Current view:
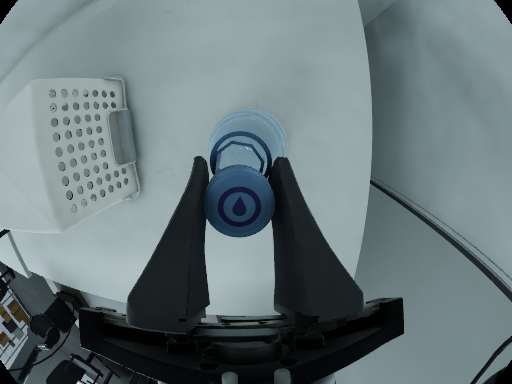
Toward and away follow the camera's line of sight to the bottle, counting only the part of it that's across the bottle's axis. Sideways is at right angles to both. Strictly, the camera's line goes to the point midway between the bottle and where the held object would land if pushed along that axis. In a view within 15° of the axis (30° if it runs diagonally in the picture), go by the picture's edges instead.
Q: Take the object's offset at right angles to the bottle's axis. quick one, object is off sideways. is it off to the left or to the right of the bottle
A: to the right

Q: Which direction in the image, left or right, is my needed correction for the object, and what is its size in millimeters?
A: Left, 5.8 mm

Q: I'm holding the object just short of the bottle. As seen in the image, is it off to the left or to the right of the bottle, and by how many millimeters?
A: To the right, 5.8 mm

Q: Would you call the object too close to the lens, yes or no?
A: No

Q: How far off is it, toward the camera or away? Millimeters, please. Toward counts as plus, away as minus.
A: -12.5 mm

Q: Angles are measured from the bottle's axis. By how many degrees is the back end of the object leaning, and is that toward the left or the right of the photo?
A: 7°, toward the right.

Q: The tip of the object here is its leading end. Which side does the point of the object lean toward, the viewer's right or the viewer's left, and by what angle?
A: The viewer's left, 7°

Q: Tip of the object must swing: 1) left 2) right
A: 2

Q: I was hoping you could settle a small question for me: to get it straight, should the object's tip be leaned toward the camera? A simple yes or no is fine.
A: Yes

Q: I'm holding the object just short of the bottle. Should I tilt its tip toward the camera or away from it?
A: Toward the camera.

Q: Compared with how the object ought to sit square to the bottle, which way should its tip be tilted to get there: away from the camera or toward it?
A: Toward it
